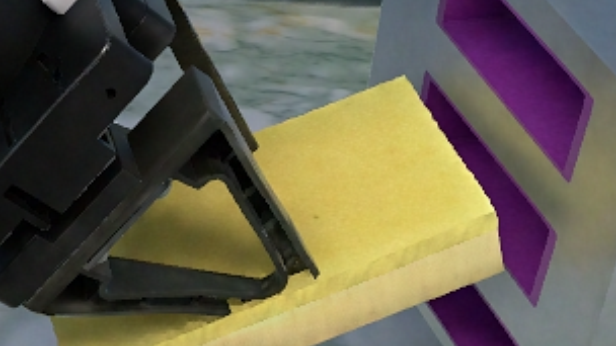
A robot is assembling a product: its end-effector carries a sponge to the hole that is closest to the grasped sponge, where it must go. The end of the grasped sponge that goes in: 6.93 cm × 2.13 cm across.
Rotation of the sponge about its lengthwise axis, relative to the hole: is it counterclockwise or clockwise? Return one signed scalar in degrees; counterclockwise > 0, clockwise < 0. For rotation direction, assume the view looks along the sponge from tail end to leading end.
+4
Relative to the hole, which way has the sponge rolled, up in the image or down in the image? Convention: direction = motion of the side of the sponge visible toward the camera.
up
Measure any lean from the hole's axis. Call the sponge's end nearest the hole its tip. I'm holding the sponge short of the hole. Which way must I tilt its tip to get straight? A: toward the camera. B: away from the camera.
B
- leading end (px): (455, 168)
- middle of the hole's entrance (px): (479, 184)
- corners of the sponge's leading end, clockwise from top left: (405, 72), (496, 209), (508, 271), (419, 131)
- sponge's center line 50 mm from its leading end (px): (281, 234)
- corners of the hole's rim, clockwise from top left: (430, 77), (549, 228), (531, 298), (417, 146)
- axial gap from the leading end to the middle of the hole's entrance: 5.5 mm
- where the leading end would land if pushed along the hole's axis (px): (473, 165)
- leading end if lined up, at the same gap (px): (461, 187)
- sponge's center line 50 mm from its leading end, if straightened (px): (283, 191)
